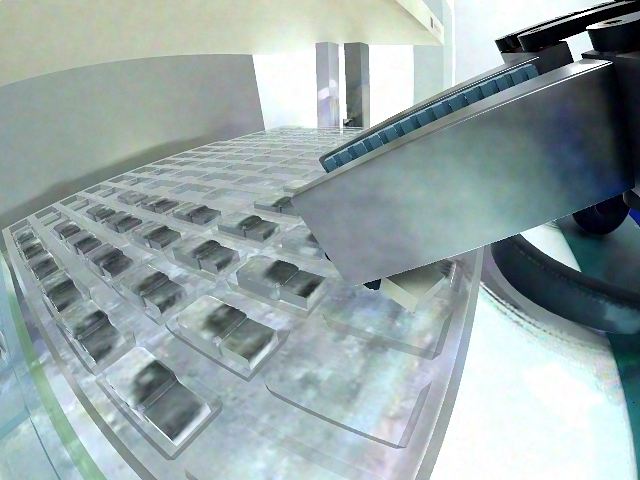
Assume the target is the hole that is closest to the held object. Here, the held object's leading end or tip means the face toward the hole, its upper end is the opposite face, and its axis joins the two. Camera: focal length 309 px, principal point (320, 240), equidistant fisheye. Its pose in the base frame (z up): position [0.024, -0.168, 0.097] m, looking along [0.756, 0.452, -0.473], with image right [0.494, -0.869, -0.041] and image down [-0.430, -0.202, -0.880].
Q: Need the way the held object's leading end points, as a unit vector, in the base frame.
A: [0.04, 0.13, -0.99]
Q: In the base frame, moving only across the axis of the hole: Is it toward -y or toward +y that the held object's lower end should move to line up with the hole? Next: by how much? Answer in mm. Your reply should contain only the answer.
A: 3.1 mm -y
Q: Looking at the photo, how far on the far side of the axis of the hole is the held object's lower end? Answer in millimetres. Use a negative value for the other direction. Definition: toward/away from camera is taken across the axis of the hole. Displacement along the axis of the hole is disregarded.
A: -1.9
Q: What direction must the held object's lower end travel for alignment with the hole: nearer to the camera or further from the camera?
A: further
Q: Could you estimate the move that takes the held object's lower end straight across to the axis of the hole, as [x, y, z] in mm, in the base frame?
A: [2.9, -3.1, 0.0]
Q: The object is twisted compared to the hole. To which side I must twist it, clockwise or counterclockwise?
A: Counterclockwise
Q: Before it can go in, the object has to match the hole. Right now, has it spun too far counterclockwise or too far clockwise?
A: clockwise
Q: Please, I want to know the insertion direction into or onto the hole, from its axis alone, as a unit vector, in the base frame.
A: [0.00, 0.00, -1.00]
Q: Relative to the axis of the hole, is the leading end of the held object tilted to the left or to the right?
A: left
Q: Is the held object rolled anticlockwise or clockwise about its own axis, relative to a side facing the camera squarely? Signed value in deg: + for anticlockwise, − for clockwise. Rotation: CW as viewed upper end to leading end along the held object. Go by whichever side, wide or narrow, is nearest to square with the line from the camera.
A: -32
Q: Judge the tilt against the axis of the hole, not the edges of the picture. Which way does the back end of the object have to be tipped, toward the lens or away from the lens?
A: Away from the lens
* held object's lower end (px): (379, 274)
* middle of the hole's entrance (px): (390, 312)
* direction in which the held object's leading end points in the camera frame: [-0.05, 0.83, 0.56]
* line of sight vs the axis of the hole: 49°
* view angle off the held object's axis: 51°
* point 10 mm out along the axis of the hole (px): (393, 284)
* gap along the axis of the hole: 14.1 mm
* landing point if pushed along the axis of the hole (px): (376, 315)
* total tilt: 8°
